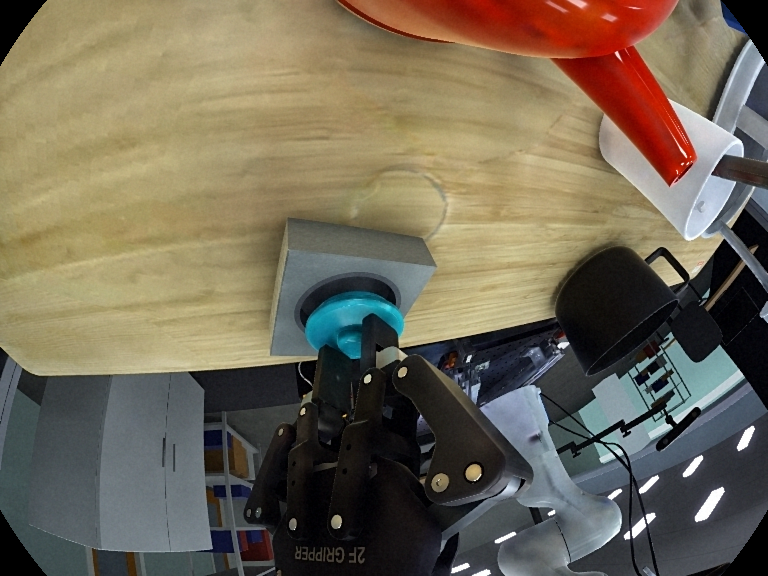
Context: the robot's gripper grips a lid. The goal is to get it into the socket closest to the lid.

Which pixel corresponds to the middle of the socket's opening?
(348, 311)
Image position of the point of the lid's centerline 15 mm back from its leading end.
(355, 339)
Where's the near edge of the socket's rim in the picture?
(341, 278)
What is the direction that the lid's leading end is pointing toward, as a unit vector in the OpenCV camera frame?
[-0.16, -0.71, 0.69]
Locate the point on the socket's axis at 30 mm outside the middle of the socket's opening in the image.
(358, 355)
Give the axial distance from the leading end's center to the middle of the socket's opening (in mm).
3.3
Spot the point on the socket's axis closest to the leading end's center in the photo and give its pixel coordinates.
(349, 316)
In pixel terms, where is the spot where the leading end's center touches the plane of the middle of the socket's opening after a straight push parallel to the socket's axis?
(352, 314)
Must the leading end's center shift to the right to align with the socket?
No
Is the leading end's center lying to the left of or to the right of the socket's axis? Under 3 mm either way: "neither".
neither
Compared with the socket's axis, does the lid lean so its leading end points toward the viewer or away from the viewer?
Away
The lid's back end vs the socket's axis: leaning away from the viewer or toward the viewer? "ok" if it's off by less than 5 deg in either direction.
ok
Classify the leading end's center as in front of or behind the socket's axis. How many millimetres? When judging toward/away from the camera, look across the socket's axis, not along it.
3.3 mm behind
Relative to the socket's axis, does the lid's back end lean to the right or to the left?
Left
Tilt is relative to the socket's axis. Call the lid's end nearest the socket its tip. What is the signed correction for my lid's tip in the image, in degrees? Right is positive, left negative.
-5°
